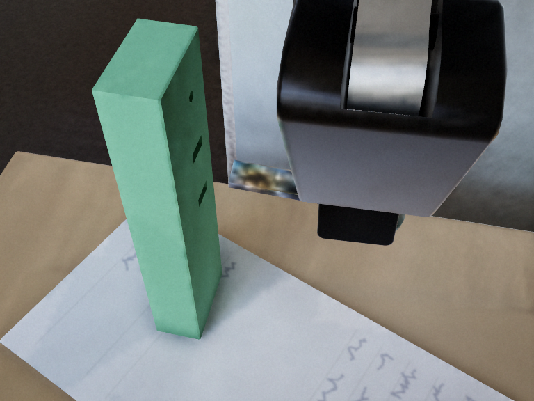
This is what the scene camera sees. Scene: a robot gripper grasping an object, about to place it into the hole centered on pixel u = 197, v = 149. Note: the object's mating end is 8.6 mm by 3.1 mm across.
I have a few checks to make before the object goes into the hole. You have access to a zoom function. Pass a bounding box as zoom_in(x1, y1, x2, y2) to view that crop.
zoom_in(150, 80, 340, 270)
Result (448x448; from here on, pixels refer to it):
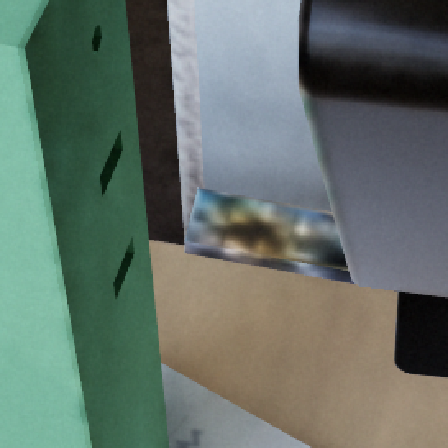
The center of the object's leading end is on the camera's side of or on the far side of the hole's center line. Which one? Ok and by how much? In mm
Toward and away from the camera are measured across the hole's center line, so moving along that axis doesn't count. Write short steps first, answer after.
Leading end at (190, 220), hole at (111, 163)
Gap along the axis ≈ 13.3 mm
Pushed straight in, it lands at (91, 203)
Its miss has a component of 13.1 px towards the camera
Scale that way ≈ 2.07 px/mm
Offset = 13.1 / 2.07 = 6.3 mm
Answer: 6.3 mm to the camera's side
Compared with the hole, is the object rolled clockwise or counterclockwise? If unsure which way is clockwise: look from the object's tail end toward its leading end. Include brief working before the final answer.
Across its leading end, its midline runs from (183, 247) to (197, 193)
Matched to the hole, that would run from (184, 244) to (197, 196)
So it's rolled about 10° counterclockwise
Answer: counterclockwise
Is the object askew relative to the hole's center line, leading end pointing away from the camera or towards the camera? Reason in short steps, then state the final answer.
If it were straight, the object would be seen about 78° from end-on
It's seen about 84° from end-on
Its tail end leans 84 - 78 = 6° away from the camera, so its leading end points towards the camera
Answer: towards
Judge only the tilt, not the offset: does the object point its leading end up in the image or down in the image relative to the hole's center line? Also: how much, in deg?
1° up
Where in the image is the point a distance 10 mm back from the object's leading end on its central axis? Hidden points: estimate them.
(267, 234)
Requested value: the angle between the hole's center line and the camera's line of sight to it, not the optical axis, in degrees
75
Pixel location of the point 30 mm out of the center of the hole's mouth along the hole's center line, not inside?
(331, 198)
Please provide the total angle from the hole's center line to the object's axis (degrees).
6
